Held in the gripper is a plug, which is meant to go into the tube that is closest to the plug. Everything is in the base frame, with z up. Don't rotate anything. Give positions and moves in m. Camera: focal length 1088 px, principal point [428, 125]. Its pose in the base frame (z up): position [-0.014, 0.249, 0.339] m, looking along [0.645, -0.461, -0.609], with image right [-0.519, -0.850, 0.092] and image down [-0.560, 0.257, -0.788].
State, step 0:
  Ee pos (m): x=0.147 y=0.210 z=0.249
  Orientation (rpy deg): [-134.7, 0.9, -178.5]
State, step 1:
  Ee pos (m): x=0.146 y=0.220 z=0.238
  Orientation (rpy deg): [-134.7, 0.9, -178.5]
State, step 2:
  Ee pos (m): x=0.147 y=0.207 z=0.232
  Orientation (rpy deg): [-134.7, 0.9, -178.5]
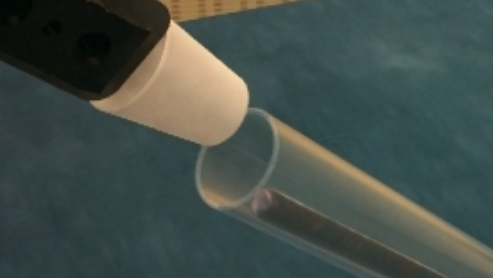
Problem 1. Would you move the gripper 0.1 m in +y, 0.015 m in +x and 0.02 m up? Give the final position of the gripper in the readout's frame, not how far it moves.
x=0.162 y=0.307 z=0.252
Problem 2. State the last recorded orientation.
[-134.7, 0.9, -178.5]
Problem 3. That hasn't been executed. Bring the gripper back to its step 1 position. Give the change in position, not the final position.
x=-0.001 y=0.013 z=0.006
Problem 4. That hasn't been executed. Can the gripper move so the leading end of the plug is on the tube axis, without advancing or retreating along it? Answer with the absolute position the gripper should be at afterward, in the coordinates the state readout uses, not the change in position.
x=0.137 y=0.210 z=0.229
